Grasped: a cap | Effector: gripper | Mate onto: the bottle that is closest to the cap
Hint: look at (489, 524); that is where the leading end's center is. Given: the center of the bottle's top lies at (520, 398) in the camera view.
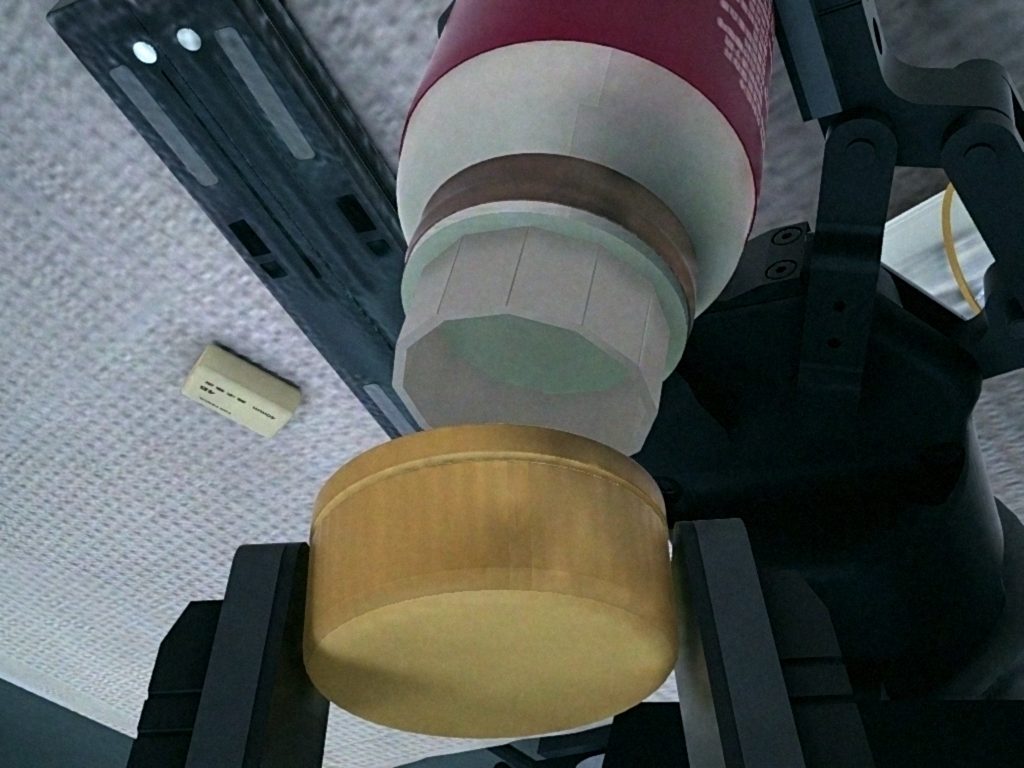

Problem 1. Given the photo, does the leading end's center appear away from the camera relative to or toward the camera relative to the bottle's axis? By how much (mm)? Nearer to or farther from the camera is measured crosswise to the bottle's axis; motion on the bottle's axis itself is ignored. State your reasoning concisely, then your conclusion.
Leading end at (489, 524), bottle at (520, 398)
Gap along the axis ≈ 19.1 mm
Pushed straight on, it lands at (522, 395)
Its miss has a component of 3.8 px toward the camera
Scale that way ≈ 4.81 px/mm
Offset = 3.8 / 4.81 = 0.8 mm
So: Toward, 0.8 mm

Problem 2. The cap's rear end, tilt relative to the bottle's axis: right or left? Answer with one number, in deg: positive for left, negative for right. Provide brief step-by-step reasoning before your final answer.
Leading end at (489, 524)
10 mm back along its center line: (491, 604)
If it were straight, that would be at (469, 602)
The difference has a component of 21.7 px right
At about 9.25 px/mm, that's 21.7 / 9.25 = 2.3 mm
Its rear end leans asin(2.3 / 10) = 13° that way, so its leading end points left
So: -13

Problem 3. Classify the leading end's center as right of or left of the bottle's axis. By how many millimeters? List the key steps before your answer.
Leading end at (489, 524), bottle at (520, 398)
Gap along the axis ≈ 19.1 mm
Pushed straight on, it lands at (522, 395)
Its miss has a component of 1.0 px right
Scale that way ≈ 7.98 px/mm
Offset = 1.0 / 7.98 = 0.1 mm
So: Right, 0.1 mm
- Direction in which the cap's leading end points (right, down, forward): [-0.03, -0.79, 0.61]
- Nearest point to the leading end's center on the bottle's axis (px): (487, 527)
